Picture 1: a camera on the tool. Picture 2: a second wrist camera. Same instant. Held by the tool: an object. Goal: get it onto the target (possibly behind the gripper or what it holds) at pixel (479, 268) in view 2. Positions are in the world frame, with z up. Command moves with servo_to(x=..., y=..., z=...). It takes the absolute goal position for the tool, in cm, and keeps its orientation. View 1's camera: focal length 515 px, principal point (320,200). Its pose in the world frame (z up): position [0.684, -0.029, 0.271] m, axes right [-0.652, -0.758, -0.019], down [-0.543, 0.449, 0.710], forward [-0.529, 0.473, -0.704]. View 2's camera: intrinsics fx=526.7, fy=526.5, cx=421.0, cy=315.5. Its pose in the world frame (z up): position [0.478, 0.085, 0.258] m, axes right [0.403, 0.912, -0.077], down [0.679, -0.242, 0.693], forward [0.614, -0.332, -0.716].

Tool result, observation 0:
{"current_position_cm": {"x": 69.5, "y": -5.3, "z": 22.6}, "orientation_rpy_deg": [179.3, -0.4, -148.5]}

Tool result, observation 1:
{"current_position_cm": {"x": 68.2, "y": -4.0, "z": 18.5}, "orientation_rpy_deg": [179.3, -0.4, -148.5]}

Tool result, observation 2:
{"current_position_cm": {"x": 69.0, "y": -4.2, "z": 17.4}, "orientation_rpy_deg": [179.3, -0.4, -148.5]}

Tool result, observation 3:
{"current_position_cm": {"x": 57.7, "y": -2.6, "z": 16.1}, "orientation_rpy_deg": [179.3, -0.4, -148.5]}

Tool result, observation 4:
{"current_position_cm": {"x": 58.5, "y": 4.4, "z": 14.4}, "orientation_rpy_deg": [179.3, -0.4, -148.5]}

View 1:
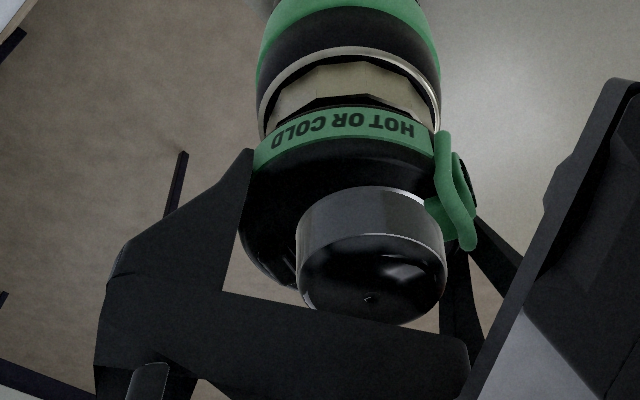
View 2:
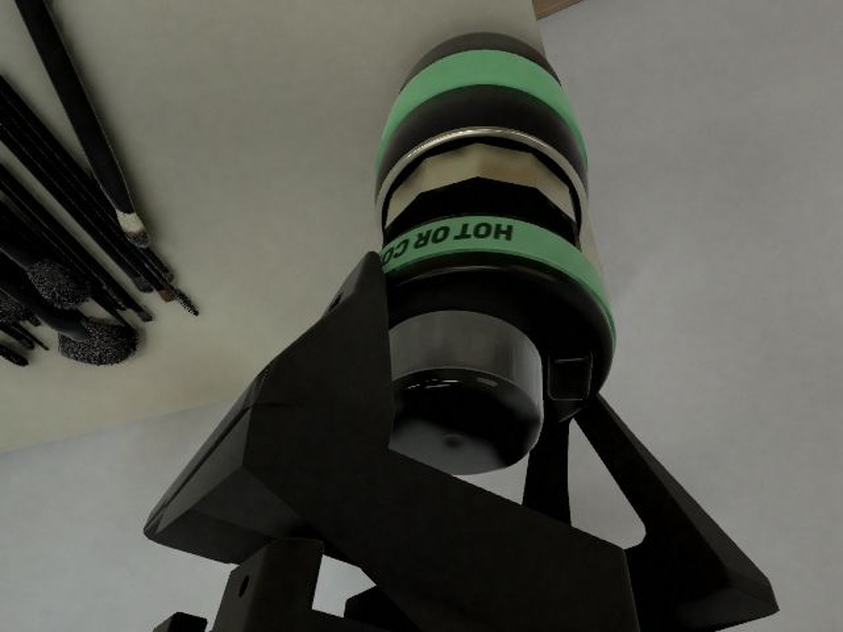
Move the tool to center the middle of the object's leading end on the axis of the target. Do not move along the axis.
servo_to(x=58.2, y=4.6, z=14.4)
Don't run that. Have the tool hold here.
servo_to(x=58.5, y=4.4, z=14.4)
